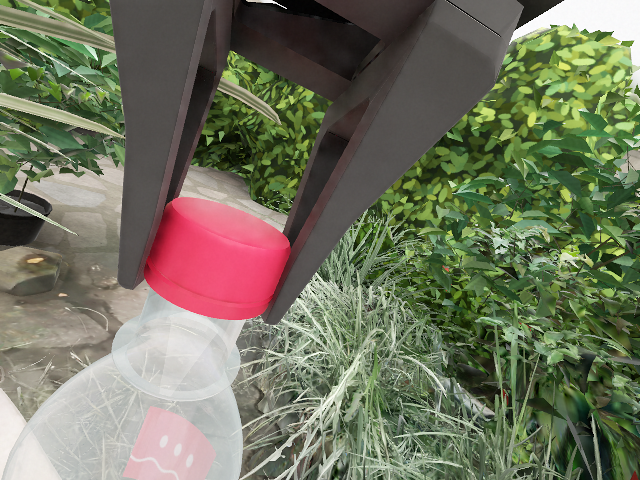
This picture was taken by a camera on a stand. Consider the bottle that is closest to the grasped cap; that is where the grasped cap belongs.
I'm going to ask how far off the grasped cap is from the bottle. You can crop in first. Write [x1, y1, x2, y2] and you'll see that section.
[120, 190, 330, 400]
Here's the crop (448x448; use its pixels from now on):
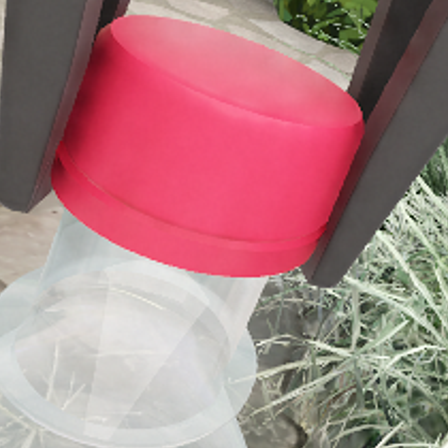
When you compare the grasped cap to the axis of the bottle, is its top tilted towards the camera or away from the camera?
away
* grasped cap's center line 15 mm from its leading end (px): (235, 89)
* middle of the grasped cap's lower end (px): (191, 200)
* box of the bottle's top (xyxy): [63, 178, 271, 304]
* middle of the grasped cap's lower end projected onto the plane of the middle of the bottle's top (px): (178, 233)
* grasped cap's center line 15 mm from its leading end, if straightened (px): (236, 92)
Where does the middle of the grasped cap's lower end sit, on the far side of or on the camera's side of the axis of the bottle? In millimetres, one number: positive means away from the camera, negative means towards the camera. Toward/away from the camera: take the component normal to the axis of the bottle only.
0.9
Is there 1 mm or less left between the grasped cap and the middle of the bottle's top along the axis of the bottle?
no
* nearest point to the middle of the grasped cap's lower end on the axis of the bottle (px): (187, 202)
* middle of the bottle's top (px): (173, 235)
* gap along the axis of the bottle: 4.8 mm
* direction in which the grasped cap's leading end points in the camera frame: [-0.40, 0.89, 0.21]
